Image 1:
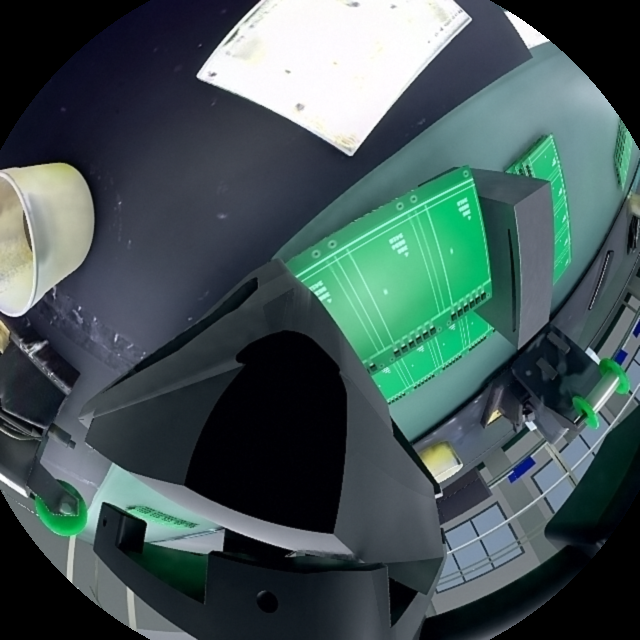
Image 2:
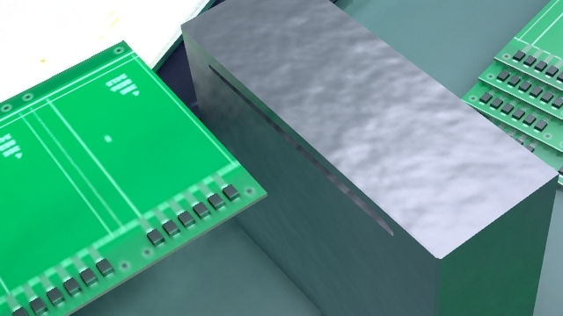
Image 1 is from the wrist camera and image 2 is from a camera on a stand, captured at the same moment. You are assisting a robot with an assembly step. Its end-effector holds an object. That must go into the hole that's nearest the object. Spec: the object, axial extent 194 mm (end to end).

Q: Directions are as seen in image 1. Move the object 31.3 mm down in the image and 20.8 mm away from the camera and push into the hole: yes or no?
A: Yes. It's already straight, so go ahead.
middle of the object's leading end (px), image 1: [485, 239]
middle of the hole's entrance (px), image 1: [513, 288]
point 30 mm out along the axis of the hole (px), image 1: [480, 315]
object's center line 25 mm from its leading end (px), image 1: [451, 260]
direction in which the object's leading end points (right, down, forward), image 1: [0.85, -0.51, -0.10]
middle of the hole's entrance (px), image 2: [293, 143]
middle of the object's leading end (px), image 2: [189, 111]
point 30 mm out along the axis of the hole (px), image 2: [201, 200]
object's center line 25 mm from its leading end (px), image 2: [115, 152]
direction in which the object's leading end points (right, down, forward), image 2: [0.81, -0.48, 0.32]
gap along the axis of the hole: 11.0 mm
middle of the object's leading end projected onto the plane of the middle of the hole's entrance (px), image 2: [220, 93]
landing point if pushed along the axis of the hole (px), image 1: [497, 230]
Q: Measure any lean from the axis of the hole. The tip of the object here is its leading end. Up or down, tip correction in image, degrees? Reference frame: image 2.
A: Up 2°
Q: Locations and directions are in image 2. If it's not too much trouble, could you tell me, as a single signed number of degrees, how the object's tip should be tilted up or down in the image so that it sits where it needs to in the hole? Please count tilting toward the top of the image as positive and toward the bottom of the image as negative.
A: +2°
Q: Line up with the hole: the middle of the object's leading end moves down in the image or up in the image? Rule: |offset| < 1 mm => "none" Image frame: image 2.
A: down
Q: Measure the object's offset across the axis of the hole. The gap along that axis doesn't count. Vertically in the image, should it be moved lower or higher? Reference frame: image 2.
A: Lower
